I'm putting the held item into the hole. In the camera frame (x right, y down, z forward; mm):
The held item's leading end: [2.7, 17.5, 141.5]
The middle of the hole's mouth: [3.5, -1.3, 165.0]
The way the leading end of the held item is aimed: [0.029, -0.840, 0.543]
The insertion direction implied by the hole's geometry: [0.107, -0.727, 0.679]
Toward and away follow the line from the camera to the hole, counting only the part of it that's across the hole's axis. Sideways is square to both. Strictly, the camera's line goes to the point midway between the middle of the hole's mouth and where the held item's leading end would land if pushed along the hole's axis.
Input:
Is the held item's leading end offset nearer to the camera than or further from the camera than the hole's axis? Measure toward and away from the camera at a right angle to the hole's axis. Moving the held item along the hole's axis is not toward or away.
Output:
nearer
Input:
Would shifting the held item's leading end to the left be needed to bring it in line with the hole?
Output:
yes
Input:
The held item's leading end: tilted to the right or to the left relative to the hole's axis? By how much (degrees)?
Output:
left, 5°
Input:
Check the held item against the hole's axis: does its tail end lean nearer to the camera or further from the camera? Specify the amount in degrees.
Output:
further, 10°
